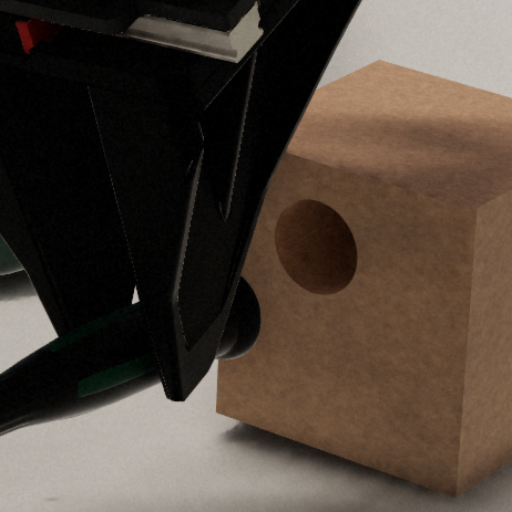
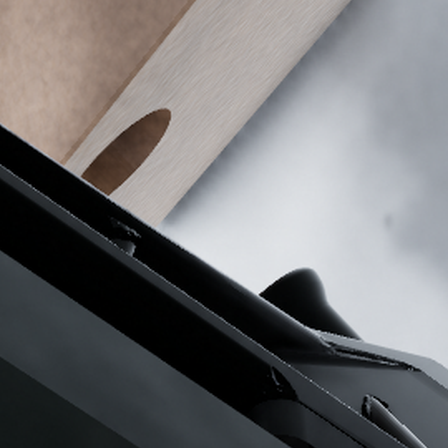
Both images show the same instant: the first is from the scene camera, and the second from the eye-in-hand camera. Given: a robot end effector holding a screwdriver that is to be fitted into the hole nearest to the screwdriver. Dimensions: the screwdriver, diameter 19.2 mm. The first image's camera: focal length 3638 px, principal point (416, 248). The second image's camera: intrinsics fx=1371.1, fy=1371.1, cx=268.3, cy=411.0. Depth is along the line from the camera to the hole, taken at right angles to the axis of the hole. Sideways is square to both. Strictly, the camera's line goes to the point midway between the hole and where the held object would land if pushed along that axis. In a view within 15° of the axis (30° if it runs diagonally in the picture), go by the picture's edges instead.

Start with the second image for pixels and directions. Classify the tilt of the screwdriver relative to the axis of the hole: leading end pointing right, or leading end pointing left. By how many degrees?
Right, 1°
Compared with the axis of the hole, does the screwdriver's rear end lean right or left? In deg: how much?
Left, 1°
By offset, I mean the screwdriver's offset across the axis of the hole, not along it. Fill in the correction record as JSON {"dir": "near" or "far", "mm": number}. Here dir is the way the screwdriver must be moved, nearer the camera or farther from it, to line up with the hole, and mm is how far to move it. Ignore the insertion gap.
{"dir": "near", "mm": 5.6}
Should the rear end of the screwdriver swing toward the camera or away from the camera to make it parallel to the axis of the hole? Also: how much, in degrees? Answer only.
Away, 4°
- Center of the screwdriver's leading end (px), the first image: (226, 309)
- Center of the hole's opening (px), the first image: (315, 247)
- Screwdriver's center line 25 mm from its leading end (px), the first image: (150, 341)
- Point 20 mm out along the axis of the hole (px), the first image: (258, 278)
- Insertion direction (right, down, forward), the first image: [0.55, -0.30, 0.78]
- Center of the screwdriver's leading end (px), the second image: (256, 307)
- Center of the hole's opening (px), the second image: (118, 162)
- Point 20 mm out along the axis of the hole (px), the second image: (218, 264)
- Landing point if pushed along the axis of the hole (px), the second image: (123, 172)
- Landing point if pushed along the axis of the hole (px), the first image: (304, 267)
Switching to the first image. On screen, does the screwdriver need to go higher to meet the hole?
Yes
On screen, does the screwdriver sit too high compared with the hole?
No
